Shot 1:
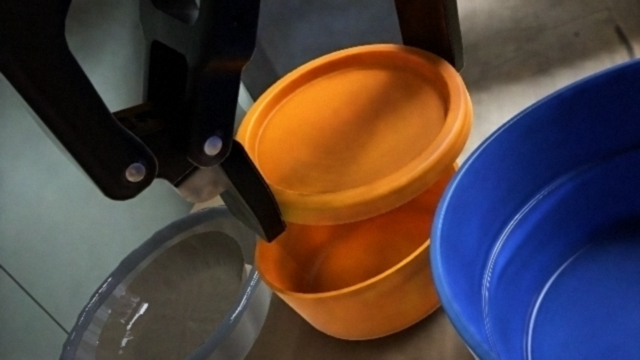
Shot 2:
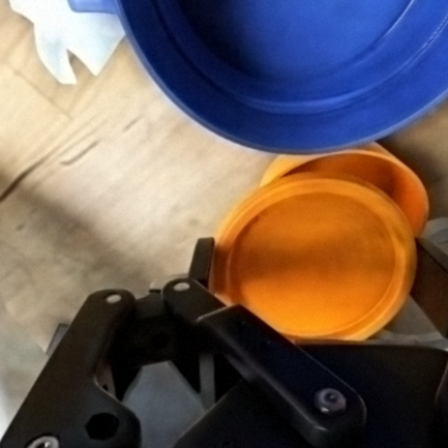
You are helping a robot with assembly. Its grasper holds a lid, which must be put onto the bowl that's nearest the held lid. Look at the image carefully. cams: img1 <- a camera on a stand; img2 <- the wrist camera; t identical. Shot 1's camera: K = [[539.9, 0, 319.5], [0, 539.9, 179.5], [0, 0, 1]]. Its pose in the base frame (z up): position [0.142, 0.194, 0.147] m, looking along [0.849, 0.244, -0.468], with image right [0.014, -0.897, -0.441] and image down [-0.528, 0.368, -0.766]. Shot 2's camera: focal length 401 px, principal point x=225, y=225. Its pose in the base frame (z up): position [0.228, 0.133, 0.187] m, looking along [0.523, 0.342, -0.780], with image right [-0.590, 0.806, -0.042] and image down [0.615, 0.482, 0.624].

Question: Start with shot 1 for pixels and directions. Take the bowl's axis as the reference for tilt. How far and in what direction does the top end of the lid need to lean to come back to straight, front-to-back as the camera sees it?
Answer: 15° away from the camera
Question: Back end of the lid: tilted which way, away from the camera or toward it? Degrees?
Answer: Toward the camera, 15°
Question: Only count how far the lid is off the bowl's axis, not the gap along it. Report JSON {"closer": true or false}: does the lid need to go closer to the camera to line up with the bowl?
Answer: {"closer": true}
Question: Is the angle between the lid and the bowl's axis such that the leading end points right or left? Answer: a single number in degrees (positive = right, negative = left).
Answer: -6
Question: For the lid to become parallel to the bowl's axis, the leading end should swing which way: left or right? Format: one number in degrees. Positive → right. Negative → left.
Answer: 6
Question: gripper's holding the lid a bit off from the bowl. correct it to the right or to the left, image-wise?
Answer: to the left
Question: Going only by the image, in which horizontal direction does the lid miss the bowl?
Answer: Rightward
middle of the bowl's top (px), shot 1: x=352, y=210
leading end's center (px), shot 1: x=349, y=129
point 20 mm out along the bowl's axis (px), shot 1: x=327, y=163
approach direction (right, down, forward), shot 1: [0.44, 0.77, 0.47]
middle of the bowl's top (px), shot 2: x=336, y=226
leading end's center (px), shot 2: x=310, y=267
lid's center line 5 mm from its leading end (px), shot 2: x=313, y=273
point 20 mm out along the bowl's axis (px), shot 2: x=345, y=258
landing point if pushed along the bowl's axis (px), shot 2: x=304, y=230
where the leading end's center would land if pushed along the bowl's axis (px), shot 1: x=376, y=183
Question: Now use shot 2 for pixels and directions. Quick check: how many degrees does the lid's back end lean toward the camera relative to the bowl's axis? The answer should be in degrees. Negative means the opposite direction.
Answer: 15
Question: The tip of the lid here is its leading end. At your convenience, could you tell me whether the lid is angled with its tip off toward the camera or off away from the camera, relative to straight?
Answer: Away
